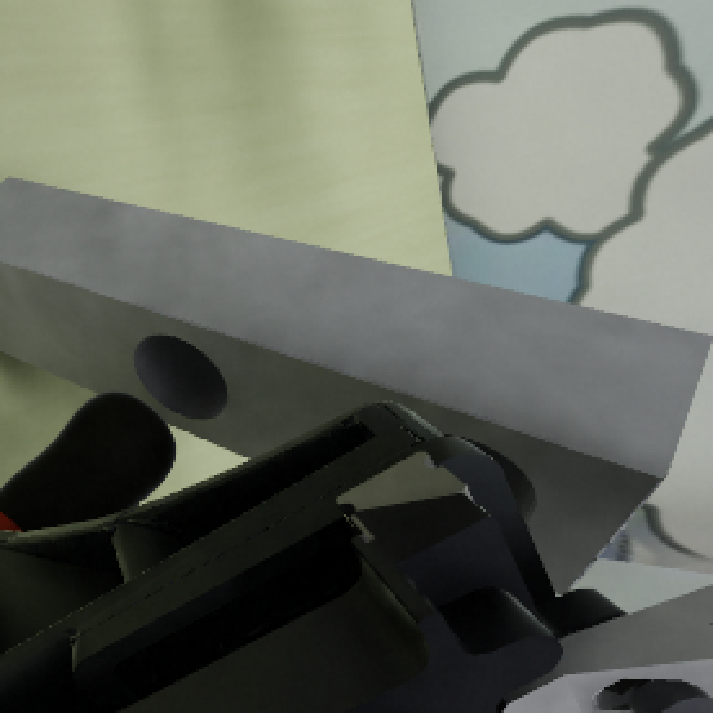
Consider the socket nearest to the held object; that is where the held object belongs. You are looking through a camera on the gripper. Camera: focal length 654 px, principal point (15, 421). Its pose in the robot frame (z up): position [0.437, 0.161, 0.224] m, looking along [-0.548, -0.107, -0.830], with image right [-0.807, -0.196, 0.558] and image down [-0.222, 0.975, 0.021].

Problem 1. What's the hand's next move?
Swing the held object's rear end 11° closer to the camera, pivoting on its leading end. Then slide it straight in.
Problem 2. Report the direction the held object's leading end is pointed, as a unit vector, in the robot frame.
[-0.53, -0.83, 0.18]
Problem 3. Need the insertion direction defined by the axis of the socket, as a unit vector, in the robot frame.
[-0.60, -0.80, 0.00]
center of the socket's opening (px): (178, 378)
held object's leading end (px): (147, 416)
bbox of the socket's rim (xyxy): [133, 334, 227, 419]
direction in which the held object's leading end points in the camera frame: [0.69, -0.69, 0.23]
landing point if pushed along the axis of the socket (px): (179, 379)
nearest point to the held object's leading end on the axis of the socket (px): (146, 415)
